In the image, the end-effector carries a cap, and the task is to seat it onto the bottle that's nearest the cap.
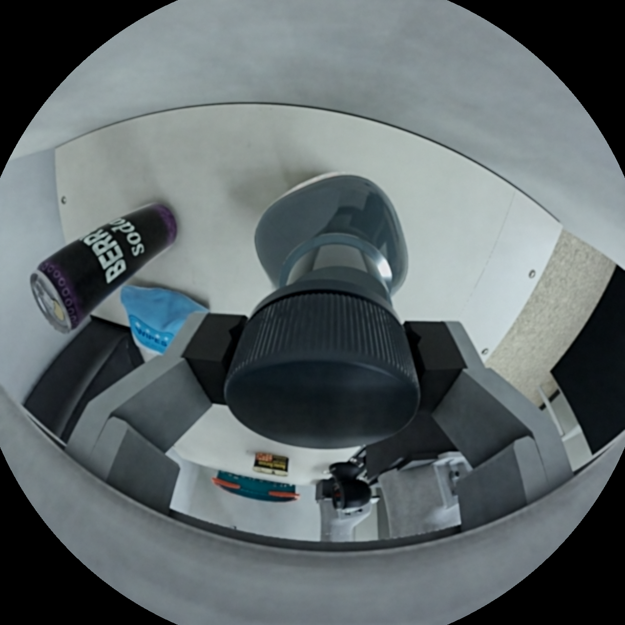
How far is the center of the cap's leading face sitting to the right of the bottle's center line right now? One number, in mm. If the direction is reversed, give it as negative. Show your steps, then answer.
Leading end at (324, 349), bottle at (336, 318)
Gap along the axis ≈ 12.4 mm
Pushed straight on, it lands at (325, 318)
Its miss has a component of 11.8 px to the left
Scale that way ≈ 3.54 px/mm
Offset = 11.8 / 3.54 = 3.3 mm
=> -3.3
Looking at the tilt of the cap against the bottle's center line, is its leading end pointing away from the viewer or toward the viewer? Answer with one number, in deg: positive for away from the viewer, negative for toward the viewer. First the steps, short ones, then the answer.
Leading end at (324, 349)
10 mm back along its center line: (322, 383)
If it were straight, that would be at (322, 382)
The difference has a component of 1.1 px away from the viewer
At about 2.78 px/mm, that's 1.1 / 2.78 = 0.4 mm
Its tail end leans asin(0.4 / 10) = 2° that way, so its leading end points toward the viewer
=> -2
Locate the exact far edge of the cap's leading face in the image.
(325, 392)
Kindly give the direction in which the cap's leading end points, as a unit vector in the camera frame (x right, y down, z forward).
[0.06, -0.62, 0.78]
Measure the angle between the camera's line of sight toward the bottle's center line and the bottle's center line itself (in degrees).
37
